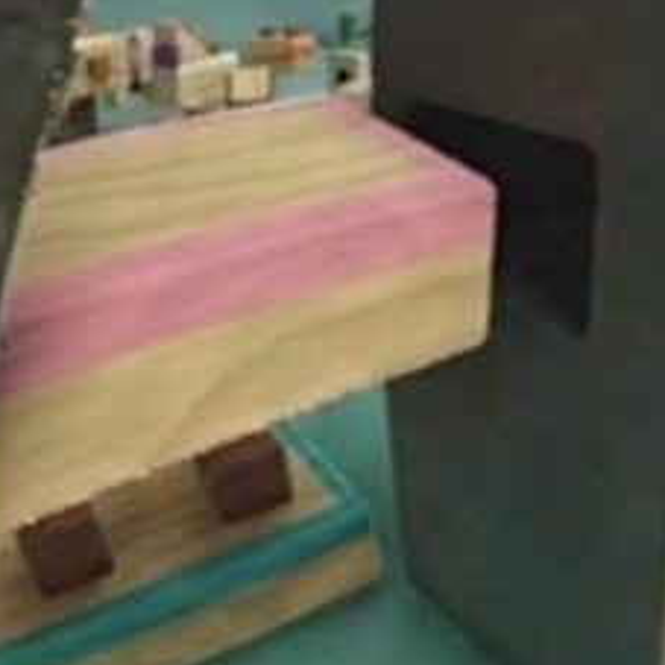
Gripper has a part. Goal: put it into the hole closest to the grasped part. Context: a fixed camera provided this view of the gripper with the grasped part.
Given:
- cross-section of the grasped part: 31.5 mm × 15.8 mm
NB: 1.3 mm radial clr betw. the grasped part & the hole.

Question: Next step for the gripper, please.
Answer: Twist the part 7° counterclockwise, as seen from its back end. Shift the part 2 mm toward the bottom of the picture and 2 mm to the near side. Then slide it straight in.
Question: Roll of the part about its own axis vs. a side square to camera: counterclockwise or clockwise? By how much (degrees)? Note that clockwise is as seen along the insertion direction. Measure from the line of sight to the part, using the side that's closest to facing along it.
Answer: 27° clockwise
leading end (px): [402, 204]
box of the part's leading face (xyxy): [333, 89, 503, 345]
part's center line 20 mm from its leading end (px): [212, 254]
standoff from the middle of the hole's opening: 8 mm
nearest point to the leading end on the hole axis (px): [412, 218]
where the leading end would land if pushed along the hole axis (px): [470, 190]
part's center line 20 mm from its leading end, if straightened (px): [210, 248]
